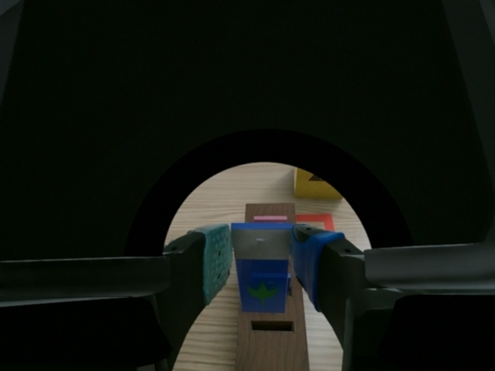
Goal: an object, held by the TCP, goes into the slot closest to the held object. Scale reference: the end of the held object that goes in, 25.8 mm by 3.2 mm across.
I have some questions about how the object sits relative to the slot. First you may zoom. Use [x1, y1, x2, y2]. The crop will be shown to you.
[190, 210, 340, 360]
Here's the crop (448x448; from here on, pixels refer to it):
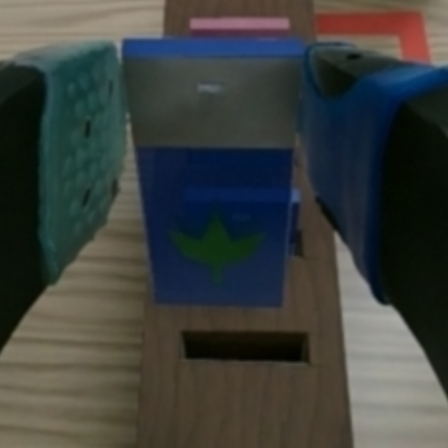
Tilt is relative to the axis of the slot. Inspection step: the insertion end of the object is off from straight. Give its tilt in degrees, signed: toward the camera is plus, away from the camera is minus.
6°
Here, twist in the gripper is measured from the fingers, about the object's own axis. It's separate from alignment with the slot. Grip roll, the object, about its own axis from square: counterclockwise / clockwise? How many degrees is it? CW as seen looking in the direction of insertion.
clockwise, 1°
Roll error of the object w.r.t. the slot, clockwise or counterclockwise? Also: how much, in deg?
0°
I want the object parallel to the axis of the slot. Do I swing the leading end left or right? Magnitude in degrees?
right, 1°
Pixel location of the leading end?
(218, 298)
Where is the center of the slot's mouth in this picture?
(242, 347)
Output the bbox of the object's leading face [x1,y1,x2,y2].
[153, 289, 283, 308]
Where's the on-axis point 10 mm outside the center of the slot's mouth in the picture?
(242, 332)
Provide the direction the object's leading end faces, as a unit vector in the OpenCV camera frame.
[0.05, 0.76, 0.65]
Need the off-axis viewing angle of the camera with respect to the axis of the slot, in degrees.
17°
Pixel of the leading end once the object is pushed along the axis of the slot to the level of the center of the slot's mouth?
(221, 348)
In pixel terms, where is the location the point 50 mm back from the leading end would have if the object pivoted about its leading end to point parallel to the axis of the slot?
(211, 181)
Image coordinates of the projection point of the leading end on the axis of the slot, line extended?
(242, 297)
